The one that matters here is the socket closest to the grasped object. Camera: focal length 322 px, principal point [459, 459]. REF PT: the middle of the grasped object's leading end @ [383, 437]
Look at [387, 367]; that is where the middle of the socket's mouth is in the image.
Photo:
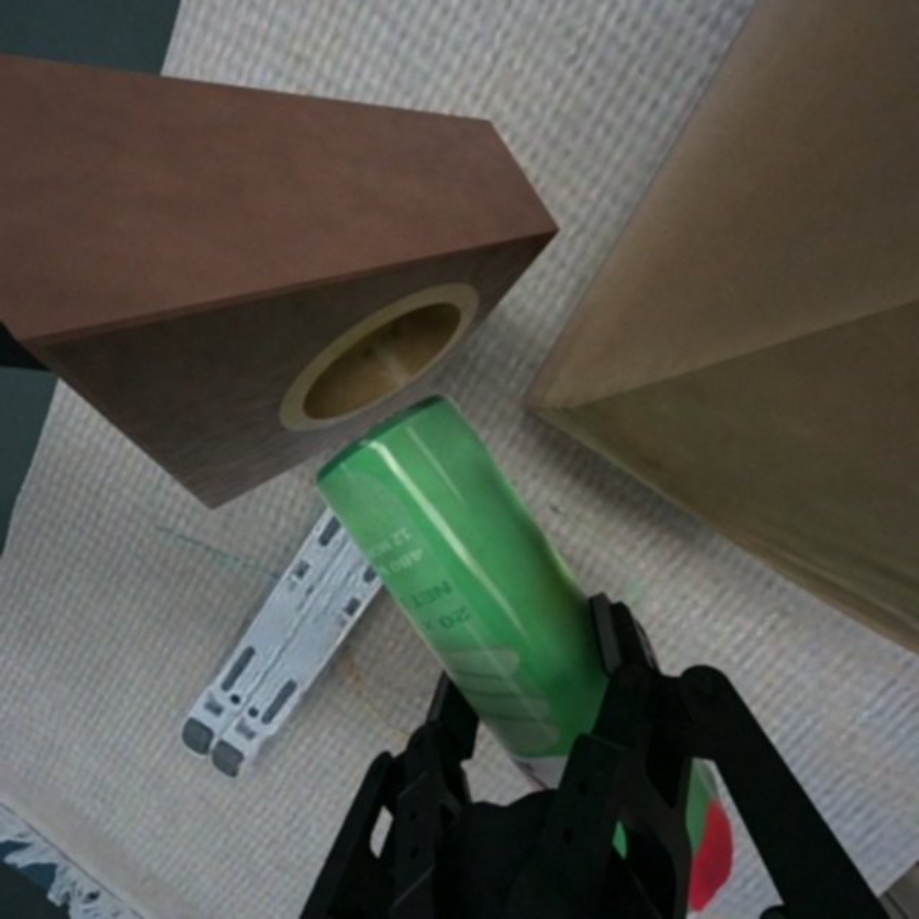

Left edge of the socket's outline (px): [309, 417]
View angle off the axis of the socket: 73°
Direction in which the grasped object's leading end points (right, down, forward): [-0.57, -0.82, -0.05]
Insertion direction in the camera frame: [-0.57, -0.82, -0.05]
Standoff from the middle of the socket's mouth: 18.9 mm
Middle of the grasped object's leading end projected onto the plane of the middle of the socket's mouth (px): [357, 401]
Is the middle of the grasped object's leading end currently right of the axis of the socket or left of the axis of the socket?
Left
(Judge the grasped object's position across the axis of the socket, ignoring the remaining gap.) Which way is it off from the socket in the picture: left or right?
Left
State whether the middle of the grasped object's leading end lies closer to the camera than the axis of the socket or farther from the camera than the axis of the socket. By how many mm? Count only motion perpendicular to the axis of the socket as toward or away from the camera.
Farther, 16.3 mm
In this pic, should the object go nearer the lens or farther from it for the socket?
Nearer
